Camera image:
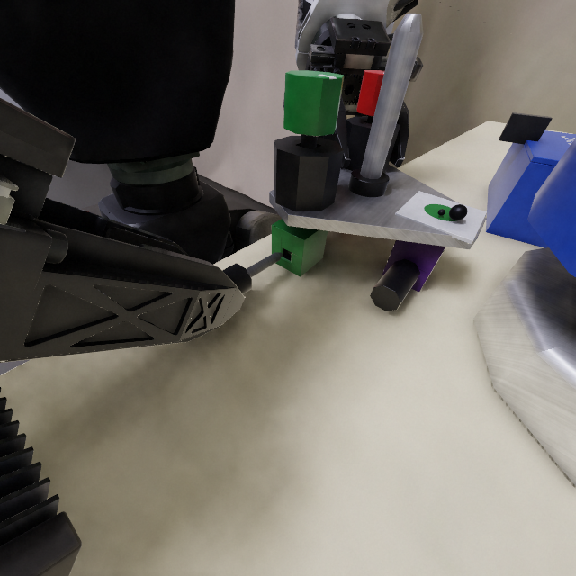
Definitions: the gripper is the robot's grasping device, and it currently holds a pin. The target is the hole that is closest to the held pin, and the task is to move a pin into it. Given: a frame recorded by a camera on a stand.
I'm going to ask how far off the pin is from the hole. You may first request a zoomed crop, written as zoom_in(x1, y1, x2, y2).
zoom_in(220, 190, 320, 290)
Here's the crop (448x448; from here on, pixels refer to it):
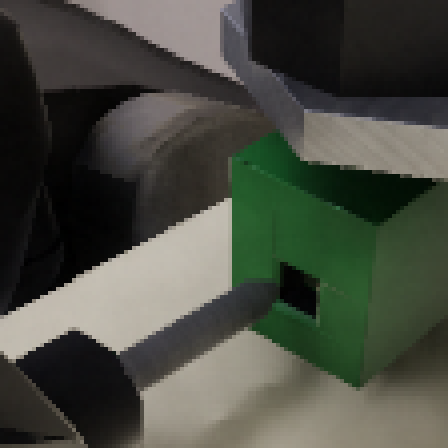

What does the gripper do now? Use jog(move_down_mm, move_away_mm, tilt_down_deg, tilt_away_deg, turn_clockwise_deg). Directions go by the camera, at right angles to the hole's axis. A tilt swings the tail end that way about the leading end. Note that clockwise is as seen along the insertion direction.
jog(2.1, 1.5, 3, 3, 0)
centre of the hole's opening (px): [296, 292]
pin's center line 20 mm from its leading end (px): [160, 355]
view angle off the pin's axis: 49°
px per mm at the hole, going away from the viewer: 5.0
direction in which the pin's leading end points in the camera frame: [0.63, -0.46, 0.62]
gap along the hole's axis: 3.4 mm
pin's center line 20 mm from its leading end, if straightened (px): [161, 365]
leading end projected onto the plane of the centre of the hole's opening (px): [293, 274]
